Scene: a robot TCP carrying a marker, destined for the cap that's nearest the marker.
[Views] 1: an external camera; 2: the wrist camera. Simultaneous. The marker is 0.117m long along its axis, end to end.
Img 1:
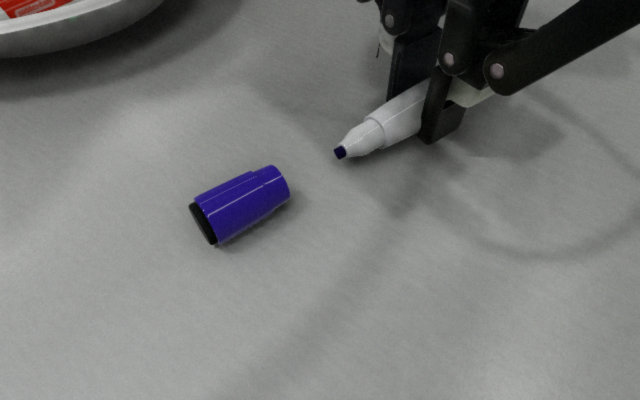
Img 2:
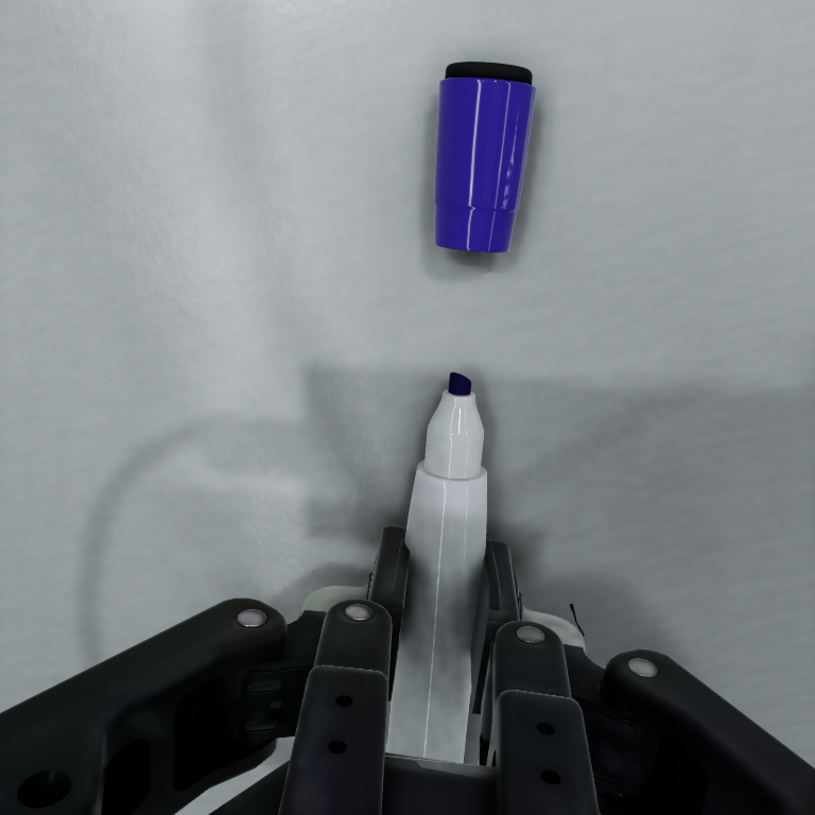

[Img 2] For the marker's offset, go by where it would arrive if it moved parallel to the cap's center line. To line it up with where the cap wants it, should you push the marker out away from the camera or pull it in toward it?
Pull in
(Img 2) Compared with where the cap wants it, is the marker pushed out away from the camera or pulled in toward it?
Pushed out
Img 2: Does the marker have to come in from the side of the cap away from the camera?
Yes
